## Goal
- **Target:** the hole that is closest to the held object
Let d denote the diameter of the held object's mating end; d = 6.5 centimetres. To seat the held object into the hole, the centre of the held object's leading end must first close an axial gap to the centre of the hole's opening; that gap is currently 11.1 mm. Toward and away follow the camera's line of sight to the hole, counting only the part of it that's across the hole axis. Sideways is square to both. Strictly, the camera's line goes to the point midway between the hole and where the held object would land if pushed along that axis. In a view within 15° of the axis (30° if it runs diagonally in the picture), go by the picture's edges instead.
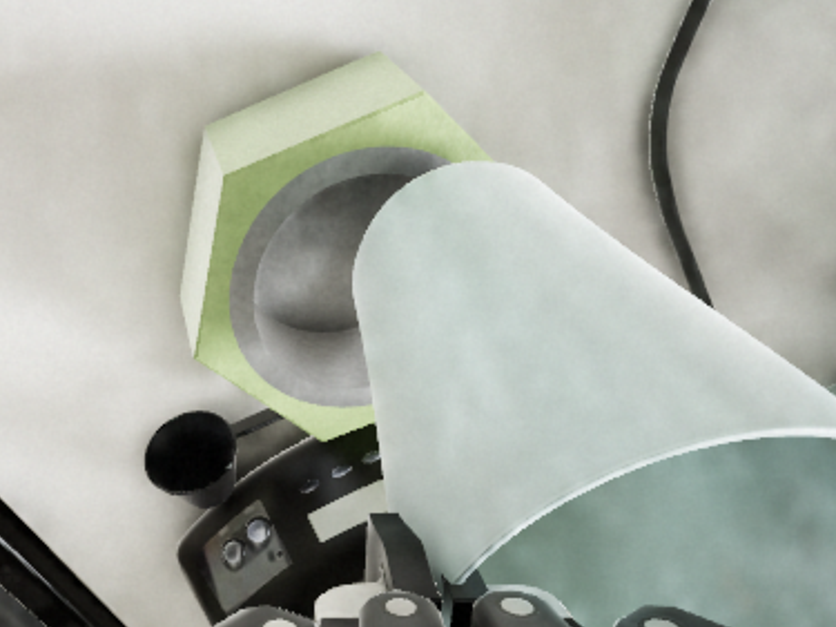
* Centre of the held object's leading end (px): (452, 258)
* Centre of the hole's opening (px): (366, 290)
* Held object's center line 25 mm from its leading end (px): (480, 307)
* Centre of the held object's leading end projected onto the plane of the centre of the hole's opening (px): (439, 242)
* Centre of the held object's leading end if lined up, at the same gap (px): (377, 307)

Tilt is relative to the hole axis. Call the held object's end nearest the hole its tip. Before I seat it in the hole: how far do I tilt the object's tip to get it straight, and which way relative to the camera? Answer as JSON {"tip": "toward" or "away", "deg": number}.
{"tip": "away", "deg": 2.5}

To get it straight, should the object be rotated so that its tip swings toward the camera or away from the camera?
Away from the camera
